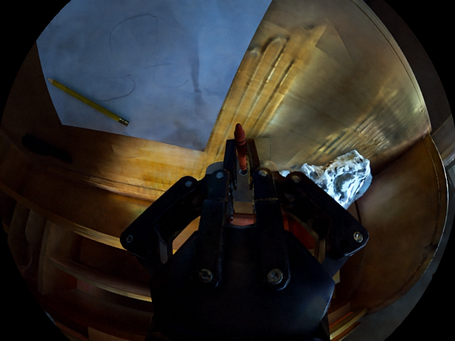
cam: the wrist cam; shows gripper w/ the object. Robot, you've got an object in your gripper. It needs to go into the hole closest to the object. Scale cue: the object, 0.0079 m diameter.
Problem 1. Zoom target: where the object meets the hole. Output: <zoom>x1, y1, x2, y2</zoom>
<zoom>200, 130, 300, 230</zoom>
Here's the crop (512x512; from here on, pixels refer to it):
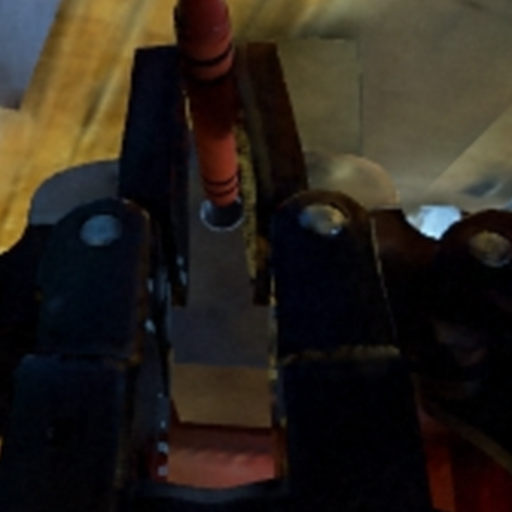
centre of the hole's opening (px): (222, 211)
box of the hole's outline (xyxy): [202, 194, 242, 228]
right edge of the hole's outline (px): (242, 209)
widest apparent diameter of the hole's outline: 40 px
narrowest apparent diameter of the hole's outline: 34 px
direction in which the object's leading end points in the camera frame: [0.13, 0.30, 0.94]
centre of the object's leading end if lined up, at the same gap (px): (220, 189)
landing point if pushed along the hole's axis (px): (223, 212)
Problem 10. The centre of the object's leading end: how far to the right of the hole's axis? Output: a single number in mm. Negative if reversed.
0.2
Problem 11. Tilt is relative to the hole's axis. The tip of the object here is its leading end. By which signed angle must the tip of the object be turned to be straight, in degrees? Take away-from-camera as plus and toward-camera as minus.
-15°
